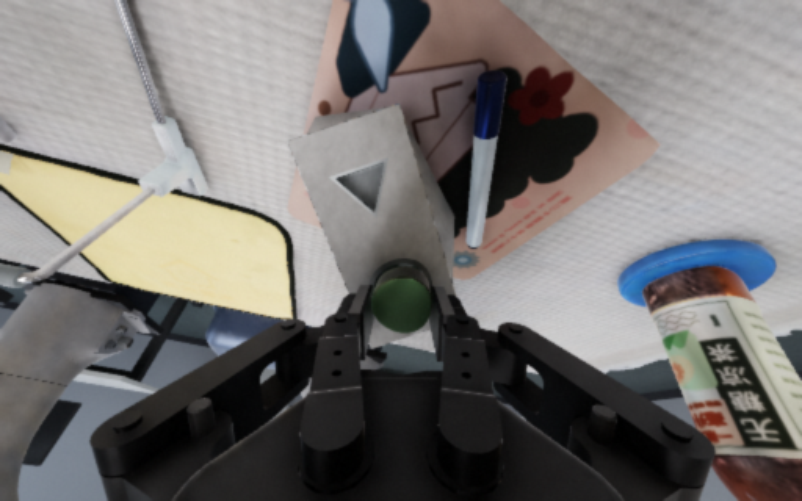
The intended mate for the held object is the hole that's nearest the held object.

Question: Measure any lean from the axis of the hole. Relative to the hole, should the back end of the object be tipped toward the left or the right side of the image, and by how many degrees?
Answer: Toward the right side, 6 degrees
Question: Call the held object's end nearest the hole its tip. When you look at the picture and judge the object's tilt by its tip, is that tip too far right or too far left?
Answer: The tip is too far right.
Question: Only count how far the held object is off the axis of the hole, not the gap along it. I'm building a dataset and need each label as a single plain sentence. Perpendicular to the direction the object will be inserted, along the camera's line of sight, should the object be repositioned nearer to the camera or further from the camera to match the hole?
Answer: It should be repositioned further from the camera.
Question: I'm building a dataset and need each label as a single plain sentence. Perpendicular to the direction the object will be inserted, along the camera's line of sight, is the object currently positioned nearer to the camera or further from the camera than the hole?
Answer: It is positioned nearer to the camera.
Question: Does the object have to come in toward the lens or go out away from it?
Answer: out
